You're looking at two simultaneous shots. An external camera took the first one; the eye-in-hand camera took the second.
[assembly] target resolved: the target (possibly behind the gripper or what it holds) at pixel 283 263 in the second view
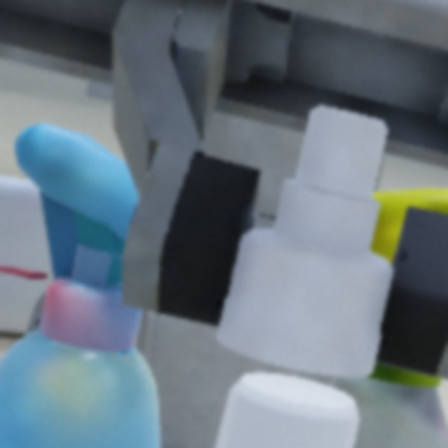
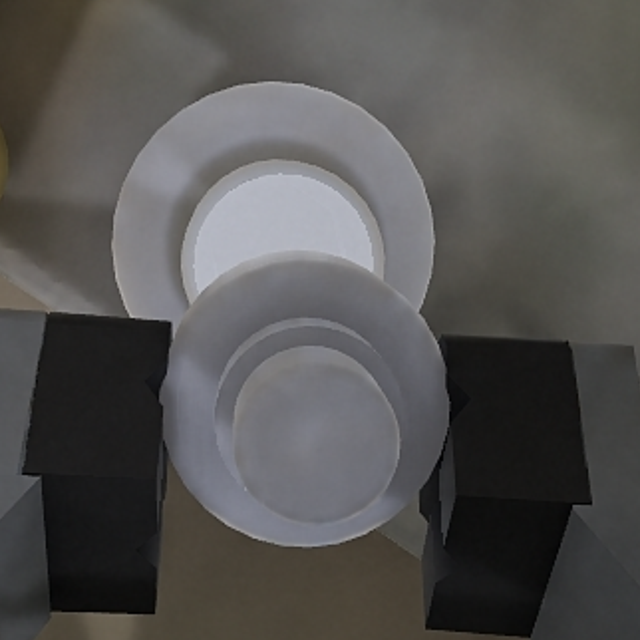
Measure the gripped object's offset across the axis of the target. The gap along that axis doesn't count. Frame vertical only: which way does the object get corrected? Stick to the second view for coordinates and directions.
Toward the top
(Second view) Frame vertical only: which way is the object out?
Toward the bottom
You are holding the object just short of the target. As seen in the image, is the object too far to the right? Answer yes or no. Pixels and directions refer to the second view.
Yes
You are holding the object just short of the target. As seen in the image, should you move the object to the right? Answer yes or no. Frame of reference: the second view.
No
